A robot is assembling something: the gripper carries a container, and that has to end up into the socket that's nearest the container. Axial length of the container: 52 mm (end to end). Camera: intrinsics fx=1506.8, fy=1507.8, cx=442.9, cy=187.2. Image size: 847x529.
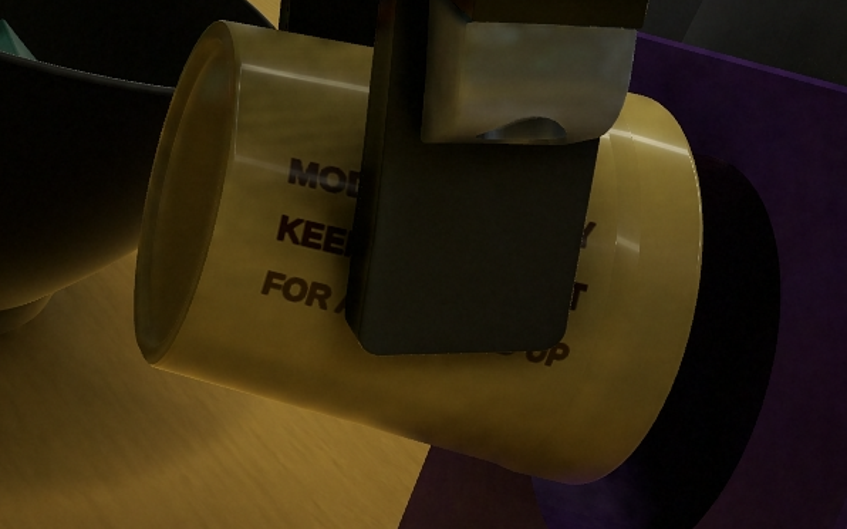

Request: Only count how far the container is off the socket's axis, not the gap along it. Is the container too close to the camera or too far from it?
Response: Too far
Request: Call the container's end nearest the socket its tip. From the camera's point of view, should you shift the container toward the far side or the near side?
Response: The near side
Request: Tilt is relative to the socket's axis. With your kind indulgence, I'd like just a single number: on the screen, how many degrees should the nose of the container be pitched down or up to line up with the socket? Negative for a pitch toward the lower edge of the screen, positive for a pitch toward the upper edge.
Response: -6.3°
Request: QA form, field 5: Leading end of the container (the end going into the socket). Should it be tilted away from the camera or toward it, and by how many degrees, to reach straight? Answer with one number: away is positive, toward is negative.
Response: 2.8°
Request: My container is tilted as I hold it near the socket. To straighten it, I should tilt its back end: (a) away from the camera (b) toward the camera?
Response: b
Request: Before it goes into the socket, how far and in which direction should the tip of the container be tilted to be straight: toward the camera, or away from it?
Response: 2.8° away from the camera
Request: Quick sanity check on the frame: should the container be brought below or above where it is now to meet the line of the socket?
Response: Below
